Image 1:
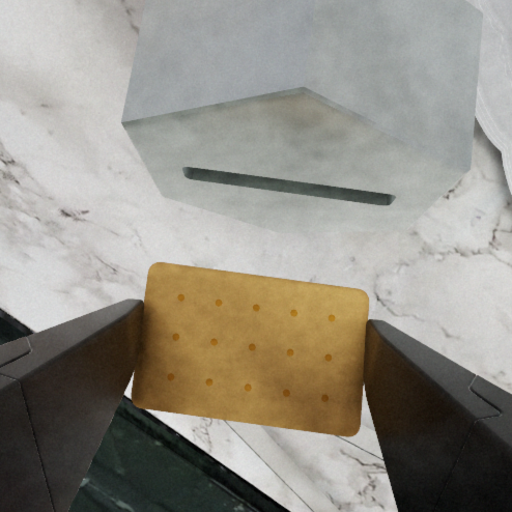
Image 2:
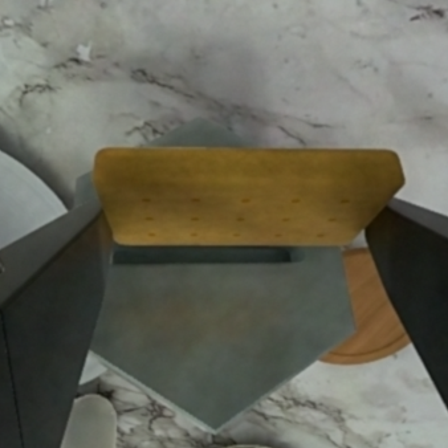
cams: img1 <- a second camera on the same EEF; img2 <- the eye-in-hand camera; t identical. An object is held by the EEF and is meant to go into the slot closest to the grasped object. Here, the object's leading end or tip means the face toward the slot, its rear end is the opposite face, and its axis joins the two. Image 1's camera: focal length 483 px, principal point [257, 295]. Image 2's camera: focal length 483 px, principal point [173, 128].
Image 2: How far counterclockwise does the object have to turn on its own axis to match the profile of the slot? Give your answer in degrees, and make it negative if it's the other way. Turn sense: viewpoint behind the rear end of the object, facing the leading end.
+1

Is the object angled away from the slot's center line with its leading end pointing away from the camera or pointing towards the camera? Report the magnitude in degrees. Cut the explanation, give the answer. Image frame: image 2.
1° towards

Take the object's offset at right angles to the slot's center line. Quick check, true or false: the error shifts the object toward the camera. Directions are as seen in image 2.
True

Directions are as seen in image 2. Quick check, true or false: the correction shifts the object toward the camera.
False
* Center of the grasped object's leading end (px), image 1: [259, 276]
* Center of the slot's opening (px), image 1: [287, 186]
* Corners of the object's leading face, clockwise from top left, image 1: [150, 259], [369, 289], [363, 293], [156, 264]
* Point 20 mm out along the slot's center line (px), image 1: [278, 255]
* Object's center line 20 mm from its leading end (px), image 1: [249, 352]
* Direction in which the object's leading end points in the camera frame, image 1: [0.13, -0.98, 0.13]
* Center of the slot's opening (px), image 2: [206, 248]
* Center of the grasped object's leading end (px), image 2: [231, 232]
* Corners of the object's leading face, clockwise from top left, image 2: [118, 217], [343, 218], [348, 247], [116, 246]
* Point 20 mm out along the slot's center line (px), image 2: [212, 226]
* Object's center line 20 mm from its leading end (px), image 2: [242, 199]
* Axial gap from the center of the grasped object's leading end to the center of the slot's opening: 27.4 mm
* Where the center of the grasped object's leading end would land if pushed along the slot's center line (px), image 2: [220, 262]
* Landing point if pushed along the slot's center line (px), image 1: [274, 178]
